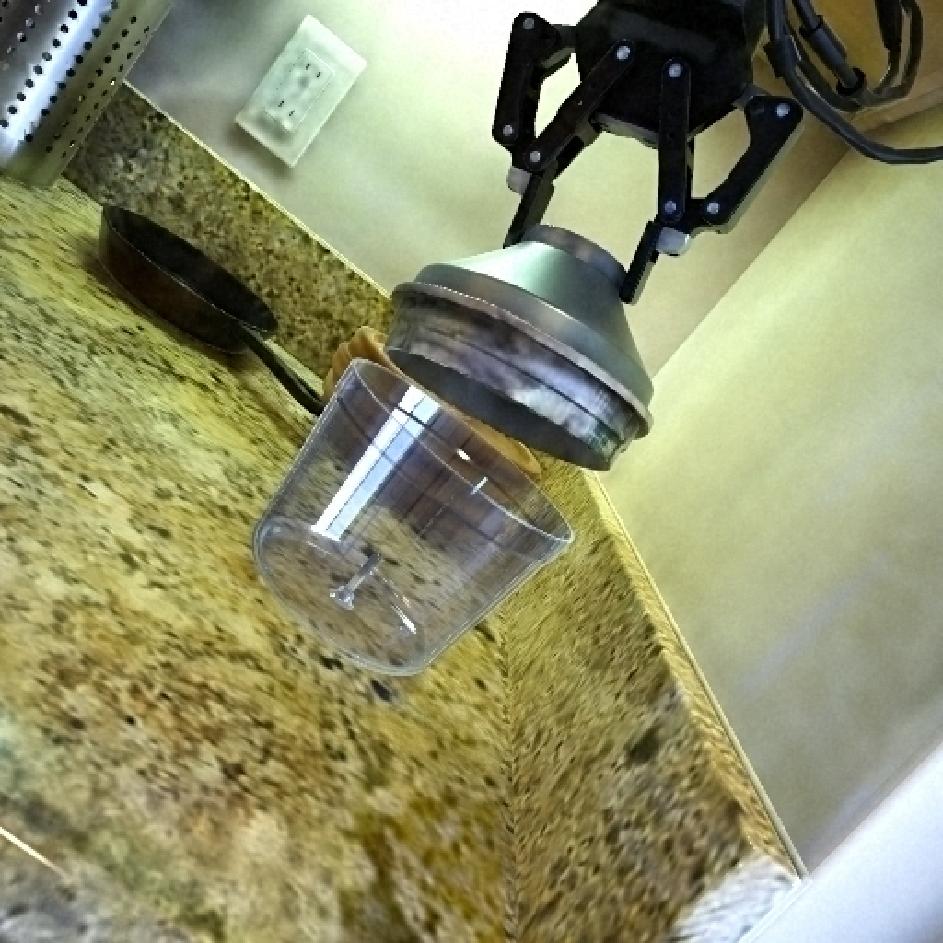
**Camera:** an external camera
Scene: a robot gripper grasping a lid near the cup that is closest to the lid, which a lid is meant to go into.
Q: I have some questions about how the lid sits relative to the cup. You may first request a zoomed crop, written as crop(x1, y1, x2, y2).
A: crop(240, 280, 730, 770)
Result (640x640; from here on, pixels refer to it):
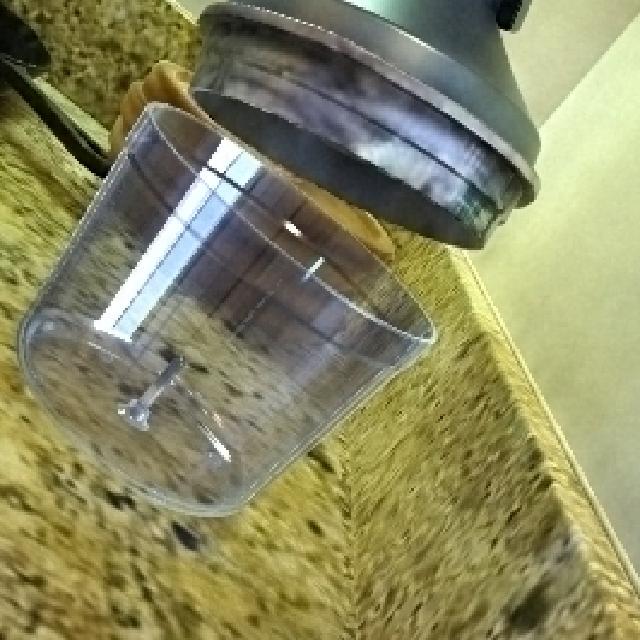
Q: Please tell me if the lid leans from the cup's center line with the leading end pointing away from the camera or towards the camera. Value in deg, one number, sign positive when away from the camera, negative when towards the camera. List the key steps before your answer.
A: If it were straight, the lid would be seen about 83° from end-on
It's seen about 98° from end-on
Its tail end leans 98 - 83 = 15° away from the camera, so its leading end points towards the camera
Final answer: -15
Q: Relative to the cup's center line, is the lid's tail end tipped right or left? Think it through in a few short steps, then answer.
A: Leading end at (333, 172)
50 mm back along its center line: (397, 53)
If it were straight, that would be at (422, 64)
The difference has a component of 26.6 px left
At about 2.77 px/mm, that's 26.6 / 2.77 = 9.6 mm
Its tail end leans asin(9.6 / 50) = 11° that way, so its leading end points right
Final answer: left
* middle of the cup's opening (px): (295, 220)
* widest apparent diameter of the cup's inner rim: 359 px
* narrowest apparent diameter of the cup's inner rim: 61 px
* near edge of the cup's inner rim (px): (273, 247)
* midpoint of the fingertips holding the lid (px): (425, 5)
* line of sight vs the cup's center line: 80°
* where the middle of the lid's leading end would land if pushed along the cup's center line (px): (294, 219)
